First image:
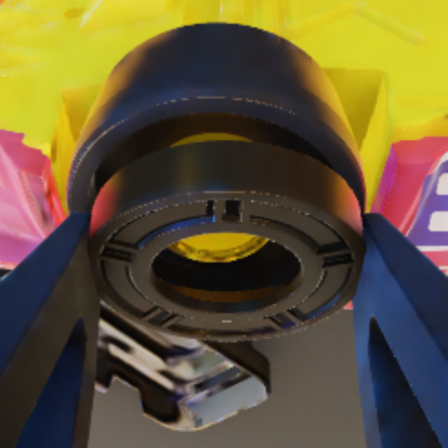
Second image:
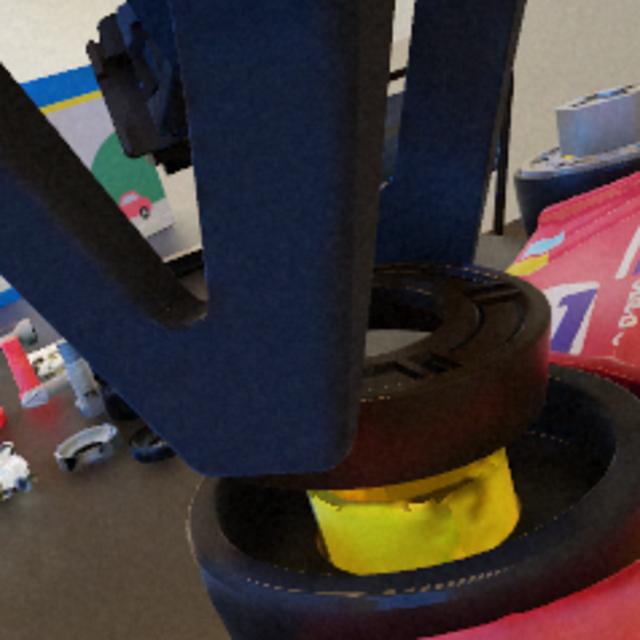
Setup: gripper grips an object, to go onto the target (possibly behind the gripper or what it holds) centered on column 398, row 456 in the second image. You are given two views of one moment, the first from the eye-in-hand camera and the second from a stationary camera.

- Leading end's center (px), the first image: (226, 228)
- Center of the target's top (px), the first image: (212, 220)
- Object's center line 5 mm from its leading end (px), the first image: (226, 256)
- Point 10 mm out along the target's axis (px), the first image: (210, 267)
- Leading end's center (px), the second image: (344, 393)
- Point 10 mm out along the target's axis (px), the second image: (374, 370)
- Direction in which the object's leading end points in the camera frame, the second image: [0.19, 0.88, 0.43]
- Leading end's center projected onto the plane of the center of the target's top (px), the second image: (361, 447)
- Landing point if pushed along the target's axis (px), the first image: (227, 197)
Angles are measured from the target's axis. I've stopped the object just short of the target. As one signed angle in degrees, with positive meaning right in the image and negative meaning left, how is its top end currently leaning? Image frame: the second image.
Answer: 9°
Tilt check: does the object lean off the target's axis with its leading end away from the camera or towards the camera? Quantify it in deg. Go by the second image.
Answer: Away, 3°
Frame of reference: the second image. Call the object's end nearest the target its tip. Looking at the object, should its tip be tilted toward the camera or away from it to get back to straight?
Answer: toward
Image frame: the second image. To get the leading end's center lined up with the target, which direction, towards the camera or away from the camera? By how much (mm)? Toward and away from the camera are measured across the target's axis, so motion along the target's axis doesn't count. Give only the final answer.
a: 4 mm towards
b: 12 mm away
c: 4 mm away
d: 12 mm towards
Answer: a
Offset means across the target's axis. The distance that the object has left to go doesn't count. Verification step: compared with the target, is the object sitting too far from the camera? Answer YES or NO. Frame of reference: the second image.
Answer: YES
